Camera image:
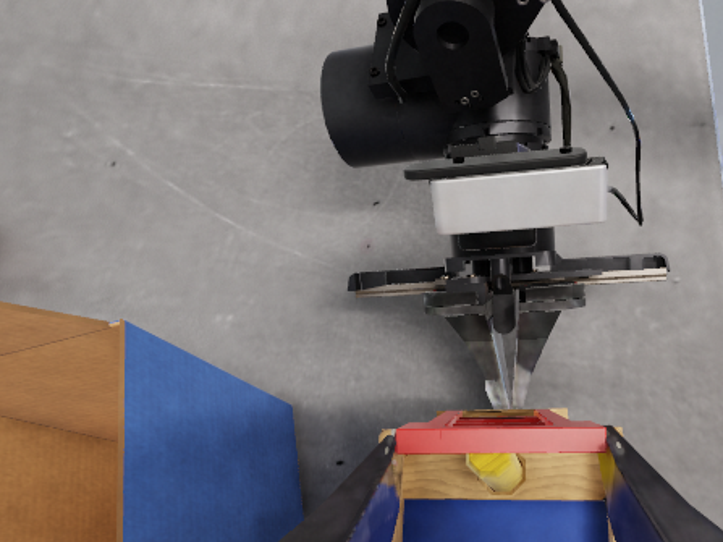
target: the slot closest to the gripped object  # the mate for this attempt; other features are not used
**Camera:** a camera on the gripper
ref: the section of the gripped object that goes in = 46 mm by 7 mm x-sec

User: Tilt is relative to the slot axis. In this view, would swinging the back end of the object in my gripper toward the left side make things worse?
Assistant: No
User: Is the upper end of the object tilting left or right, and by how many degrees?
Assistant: Right, 5 degrees
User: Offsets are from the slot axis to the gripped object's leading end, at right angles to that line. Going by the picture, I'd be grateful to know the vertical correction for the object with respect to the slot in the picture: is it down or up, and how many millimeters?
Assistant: Down, 2 mm
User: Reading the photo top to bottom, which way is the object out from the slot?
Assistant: Toward the top
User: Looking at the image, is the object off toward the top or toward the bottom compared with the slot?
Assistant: It's off toward the top of the image.
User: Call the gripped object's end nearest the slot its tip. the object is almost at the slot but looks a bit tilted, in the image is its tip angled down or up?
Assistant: its tip is angled up.
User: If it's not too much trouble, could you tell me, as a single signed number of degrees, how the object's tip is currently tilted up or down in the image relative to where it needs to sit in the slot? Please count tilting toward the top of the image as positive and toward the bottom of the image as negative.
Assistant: +15°
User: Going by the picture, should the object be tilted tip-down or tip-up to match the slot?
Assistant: tip-down
